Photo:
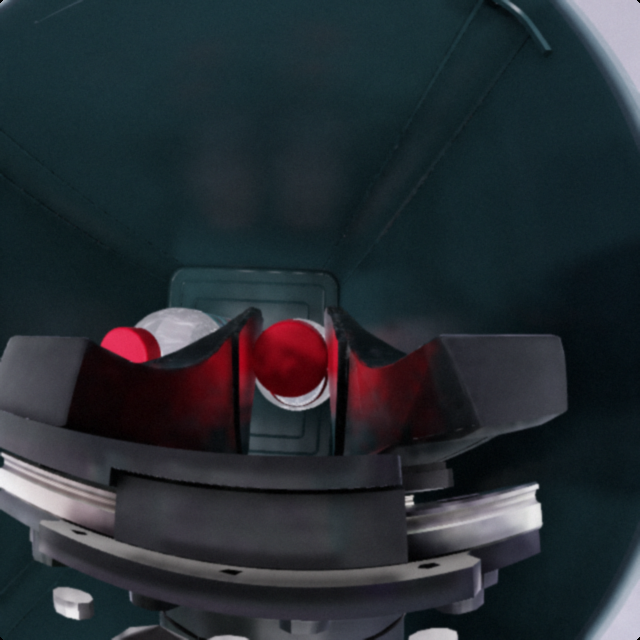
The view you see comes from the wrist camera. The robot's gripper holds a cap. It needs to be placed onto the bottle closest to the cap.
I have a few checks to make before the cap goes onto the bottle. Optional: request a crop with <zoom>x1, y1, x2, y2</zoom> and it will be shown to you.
<zoom>220, 290, 400, 470</zoom>
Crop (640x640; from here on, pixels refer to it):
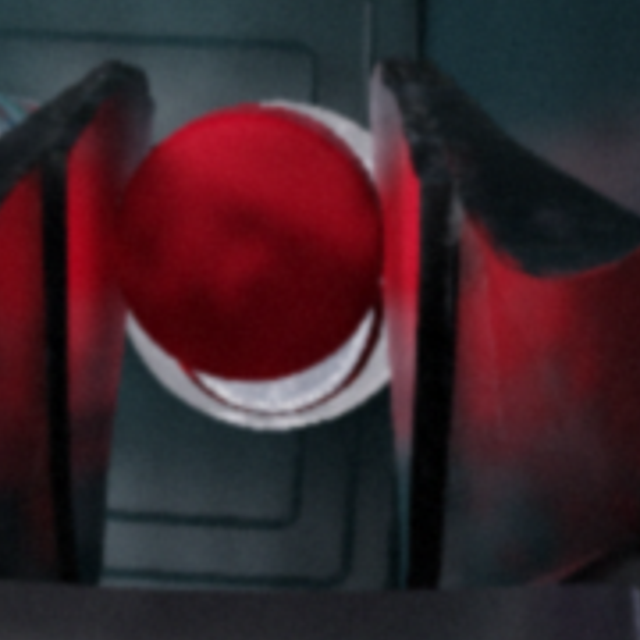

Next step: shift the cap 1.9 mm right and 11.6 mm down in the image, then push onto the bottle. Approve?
No. Tilt the cap's tail end 4 degrees right and 6 degrees up in the image, pivoting on its leading end. Then make that move, and push it straight on.
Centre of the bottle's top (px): (271, 319)
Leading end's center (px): (255, 232)
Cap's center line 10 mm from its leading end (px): (248, 247)
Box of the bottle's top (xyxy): [175, 224, 367, 412]
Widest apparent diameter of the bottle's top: 193 px
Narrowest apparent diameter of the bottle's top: 188 px
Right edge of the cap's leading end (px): (385, 233)
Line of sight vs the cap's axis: 11 degrees
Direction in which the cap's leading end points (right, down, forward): [0.00, -0.06, 1.00]

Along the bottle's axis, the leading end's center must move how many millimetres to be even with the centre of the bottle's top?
Can't tell exactly from nearly end-on: about 2 to 17 mm. A look from the side would help.
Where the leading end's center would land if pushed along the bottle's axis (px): (256, 229)
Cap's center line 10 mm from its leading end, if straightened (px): (254, 237)
